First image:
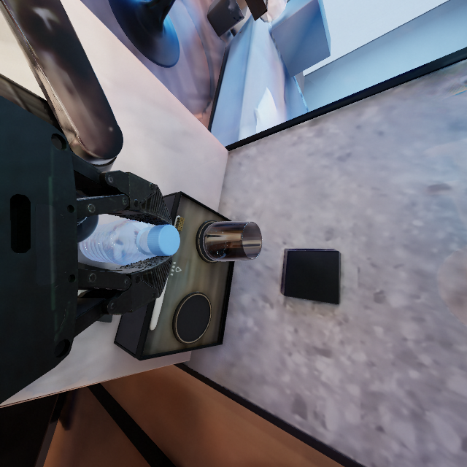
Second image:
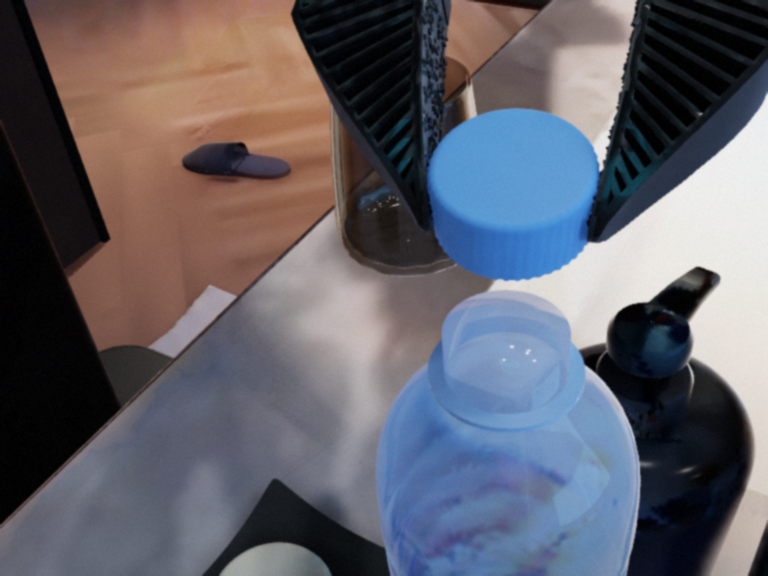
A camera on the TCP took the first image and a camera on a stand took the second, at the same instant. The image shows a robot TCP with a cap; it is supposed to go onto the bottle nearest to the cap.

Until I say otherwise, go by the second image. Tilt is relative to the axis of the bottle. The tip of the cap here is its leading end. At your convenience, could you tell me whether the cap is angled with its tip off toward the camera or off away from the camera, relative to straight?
Away
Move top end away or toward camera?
away
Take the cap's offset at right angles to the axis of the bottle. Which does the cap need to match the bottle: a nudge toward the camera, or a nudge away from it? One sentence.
It needs a nudge toward the camera.
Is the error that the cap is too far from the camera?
Yes
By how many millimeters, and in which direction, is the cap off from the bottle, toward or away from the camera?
8.7 mm away from the camera
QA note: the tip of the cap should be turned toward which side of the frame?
Left
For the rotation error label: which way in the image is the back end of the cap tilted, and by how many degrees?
Left, 2°
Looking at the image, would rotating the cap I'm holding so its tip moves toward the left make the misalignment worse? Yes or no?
No
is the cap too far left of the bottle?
no
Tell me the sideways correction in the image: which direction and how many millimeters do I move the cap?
Left, 1.3 mm
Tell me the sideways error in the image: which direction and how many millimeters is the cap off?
Right, 1.3 mm
